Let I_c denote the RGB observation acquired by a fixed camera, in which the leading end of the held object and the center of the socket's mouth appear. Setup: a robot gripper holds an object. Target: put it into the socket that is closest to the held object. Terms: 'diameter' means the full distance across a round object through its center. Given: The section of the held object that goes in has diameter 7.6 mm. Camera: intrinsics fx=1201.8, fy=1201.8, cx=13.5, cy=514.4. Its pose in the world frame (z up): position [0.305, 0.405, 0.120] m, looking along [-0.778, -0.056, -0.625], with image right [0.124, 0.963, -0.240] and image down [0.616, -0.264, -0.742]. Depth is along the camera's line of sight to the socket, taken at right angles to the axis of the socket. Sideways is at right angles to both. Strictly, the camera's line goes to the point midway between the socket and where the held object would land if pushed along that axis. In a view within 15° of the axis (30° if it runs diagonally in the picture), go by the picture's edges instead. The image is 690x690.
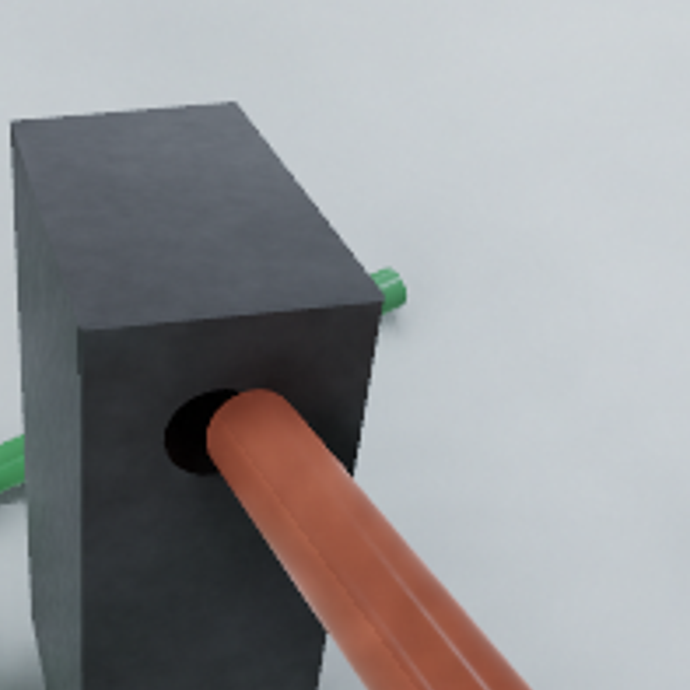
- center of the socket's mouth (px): x=215, y=433
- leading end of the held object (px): x=250, y=432
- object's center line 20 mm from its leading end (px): x=355, y=569
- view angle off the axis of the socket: 38.1°
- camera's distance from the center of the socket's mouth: 9.9 cm
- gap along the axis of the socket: 1 mm
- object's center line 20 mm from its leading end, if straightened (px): x=332, y=599
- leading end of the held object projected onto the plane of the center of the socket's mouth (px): x=248, y=427
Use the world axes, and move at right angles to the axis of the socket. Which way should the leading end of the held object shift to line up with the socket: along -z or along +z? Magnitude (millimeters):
0 mm
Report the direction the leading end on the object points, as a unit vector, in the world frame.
[-0.99, -0.09, -0.10]
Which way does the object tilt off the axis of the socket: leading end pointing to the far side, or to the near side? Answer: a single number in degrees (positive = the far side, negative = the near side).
4.6
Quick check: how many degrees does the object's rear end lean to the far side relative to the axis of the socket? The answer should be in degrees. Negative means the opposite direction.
-4.6
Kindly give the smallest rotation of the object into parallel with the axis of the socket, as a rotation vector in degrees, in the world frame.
[0, 6, -5]
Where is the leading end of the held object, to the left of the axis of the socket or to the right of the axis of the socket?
right
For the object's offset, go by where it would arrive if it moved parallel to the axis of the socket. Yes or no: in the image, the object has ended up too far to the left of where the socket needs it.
No
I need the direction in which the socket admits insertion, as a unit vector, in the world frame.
[-1.00, 0.00, 0.00]
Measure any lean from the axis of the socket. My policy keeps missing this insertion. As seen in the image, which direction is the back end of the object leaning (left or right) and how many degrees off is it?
Right, 6.2 degrees
